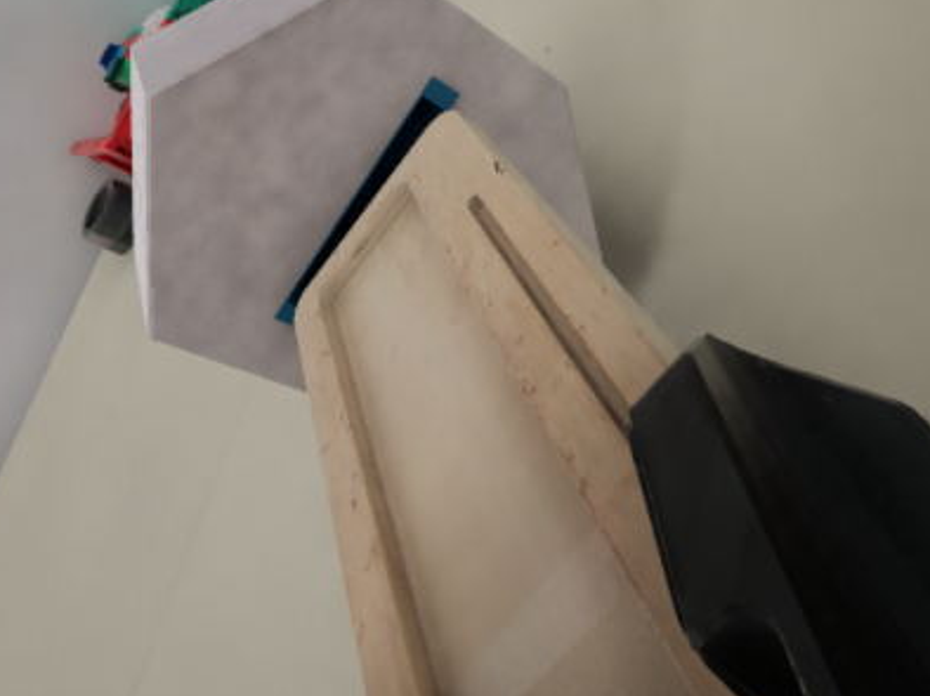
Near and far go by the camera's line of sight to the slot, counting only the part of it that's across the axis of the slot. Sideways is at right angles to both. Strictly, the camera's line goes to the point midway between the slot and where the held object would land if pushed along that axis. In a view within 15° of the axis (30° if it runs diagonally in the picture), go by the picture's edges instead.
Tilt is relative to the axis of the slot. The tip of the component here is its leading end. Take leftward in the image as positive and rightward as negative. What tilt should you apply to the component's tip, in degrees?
8°
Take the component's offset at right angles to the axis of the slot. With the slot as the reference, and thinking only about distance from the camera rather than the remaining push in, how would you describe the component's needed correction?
Further from the camera
